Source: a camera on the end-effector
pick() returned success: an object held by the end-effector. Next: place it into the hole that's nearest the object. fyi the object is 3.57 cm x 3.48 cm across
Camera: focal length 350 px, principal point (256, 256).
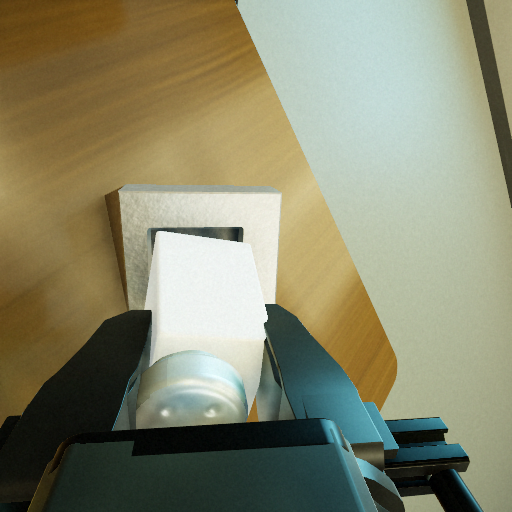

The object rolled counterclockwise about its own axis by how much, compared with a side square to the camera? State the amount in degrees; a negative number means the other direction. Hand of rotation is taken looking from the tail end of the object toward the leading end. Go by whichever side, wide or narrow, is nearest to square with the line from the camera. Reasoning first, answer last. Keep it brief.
Across its leading end, its midline runs from (149, 271) to (241, 282)
Square to the camera, that would run from (149, 280) to (242, 273)
So it's rolled about 12° clockwise
So: -12

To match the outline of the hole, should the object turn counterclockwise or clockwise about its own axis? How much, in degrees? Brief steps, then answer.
Across its leading end, its midline runs from (149, 271) to (241, 282)
Matched to the hole, that would run from (149, 278) to (242, 275)
So it's rolled about 10° clockwise
So: Counterclockwise, 10°

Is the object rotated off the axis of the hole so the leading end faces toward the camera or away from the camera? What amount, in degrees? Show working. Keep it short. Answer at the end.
Leading end at (196, 277)
50 mm back along its center line: (202, 371)
If it were straight, that would be at (201, 349)
The difference has a component of 22.7 px away from the camera
At about 3.3 px/mm, that's 22.7 / 3.3 = 6.9 mm
Its tail end leans asin(6.9 / 50) = 8° that way, so its leading end points toward the camera
So: Toward, 8°

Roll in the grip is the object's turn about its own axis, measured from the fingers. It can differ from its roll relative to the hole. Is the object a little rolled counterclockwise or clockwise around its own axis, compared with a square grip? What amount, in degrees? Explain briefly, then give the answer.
Across its leading end, its midline runs from (149, 271) to (241, 282)
Square in the fingers, that would run from (148, 278) to (242, 275)
So it's rolled about 9° clockwise
So: Clockwise, 9°

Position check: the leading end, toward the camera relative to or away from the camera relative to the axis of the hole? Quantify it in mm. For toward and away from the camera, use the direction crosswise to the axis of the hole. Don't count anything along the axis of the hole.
Toward, 0.1 mm
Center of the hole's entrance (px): (196, 272)
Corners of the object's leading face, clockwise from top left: (154, 229), (250, 242), (232, 317), (144, 310)
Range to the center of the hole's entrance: 14.3 cm
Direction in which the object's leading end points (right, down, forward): [-0.18, -0.44, 0.88]
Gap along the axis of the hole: 5.8 mm
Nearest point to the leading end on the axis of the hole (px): (196, 277)
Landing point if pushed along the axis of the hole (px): (196, 271)
